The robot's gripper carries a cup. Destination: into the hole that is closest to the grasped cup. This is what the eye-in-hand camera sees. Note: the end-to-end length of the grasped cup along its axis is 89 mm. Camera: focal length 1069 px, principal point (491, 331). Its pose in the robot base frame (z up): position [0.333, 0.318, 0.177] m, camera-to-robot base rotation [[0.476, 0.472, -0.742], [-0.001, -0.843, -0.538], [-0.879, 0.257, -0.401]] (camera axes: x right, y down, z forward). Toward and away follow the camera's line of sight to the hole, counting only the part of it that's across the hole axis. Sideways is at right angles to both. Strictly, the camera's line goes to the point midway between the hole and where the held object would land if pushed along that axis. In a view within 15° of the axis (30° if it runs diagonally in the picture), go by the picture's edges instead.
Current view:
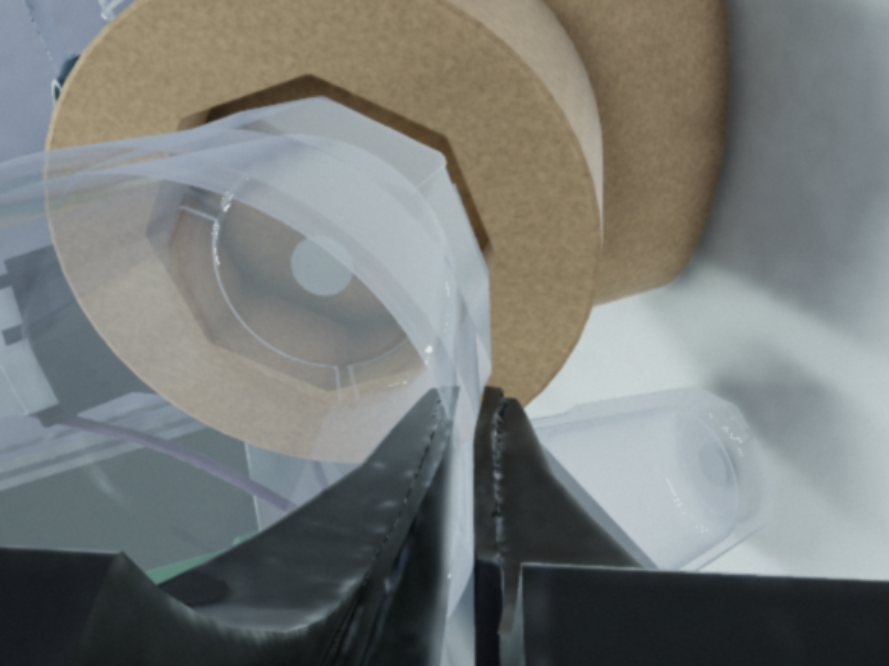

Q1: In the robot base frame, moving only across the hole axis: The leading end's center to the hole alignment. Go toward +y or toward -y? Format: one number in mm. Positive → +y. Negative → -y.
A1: -1.6
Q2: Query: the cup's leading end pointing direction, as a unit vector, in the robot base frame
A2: [-0.81, -0.18, -0.56]
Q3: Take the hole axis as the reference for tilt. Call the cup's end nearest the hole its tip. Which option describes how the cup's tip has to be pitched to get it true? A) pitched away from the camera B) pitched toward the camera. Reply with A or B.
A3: B
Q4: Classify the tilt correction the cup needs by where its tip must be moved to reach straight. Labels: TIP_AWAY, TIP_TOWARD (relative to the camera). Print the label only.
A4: TIP_TOWARD
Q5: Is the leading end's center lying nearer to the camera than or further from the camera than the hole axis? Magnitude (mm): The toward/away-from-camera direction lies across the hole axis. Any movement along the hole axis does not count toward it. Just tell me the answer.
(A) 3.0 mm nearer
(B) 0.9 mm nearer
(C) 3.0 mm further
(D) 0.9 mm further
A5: A
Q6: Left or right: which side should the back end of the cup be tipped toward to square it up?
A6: Right
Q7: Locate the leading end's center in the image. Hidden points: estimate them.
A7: (326, 260)
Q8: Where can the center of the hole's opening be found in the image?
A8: (319, 246)
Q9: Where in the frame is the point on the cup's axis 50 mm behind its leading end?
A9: (248, 357)
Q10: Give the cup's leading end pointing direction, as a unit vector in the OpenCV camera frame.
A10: [0.11, -0.38, 0.92]
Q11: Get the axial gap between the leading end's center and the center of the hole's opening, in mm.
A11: 8.5 mm
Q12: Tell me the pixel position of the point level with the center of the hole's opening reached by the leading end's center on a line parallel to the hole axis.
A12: (335, 240)
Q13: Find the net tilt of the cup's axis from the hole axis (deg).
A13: 10°
